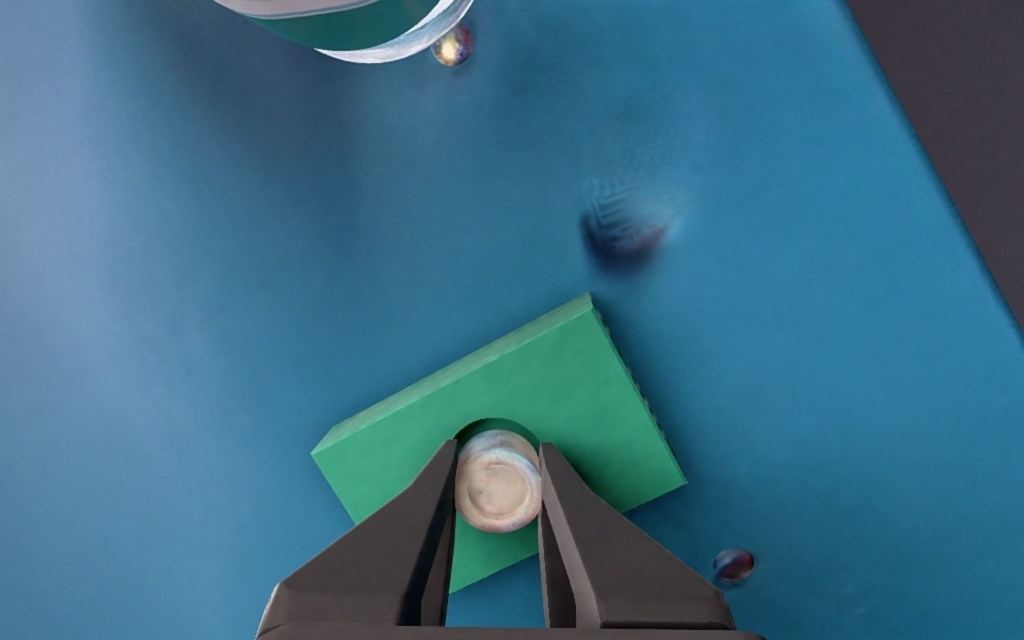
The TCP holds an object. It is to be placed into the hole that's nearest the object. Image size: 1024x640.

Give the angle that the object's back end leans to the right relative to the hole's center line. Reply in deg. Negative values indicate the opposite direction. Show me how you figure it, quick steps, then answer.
Leading end at [498, 468]
10 mm back along its center line: [498, 486]
If it were straight, that would be at [495, 486]
The difference has a component of 3.3 px to the right
At about 4.07 px/mm, that's 3.3 / 4.07 = 0.8 mm
Its back end leans asin(0.8 / 10) = 5° that way, so its leading end points to the left
So: 5
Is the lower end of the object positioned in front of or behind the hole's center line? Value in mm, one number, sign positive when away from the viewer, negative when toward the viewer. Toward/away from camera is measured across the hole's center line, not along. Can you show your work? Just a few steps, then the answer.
Leading end at [498, 468], hole at [496, 466]
Gap along the axis ≈ 3.1 mm
Pushed straight in, it lands at [499, 463]
Its miss has a component of 2.9 px toward the viewer
Scale that way ≈ 3.5 px/mm
Offset = 2.9 / 3.5 = 0.8 mm
So: -0.8
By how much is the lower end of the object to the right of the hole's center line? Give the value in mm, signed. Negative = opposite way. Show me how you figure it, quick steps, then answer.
Leading end at [498, 468], hole at [496, 466]
Gap along the axis ≈ 3.1 mm
Pushed straight in, it lands at [499, 463]
Its miss has a component of 1.8 px to the right
Scale that way ≈ 3.78 px/mm
Offset = 1.8 / 3.78 = 0.5 mm
So: 0.5
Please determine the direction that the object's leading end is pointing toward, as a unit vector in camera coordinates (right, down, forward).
[-0.03, -0.21, 0.98]
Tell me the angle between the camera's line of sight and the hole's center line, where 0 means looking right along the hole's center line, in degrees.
25°
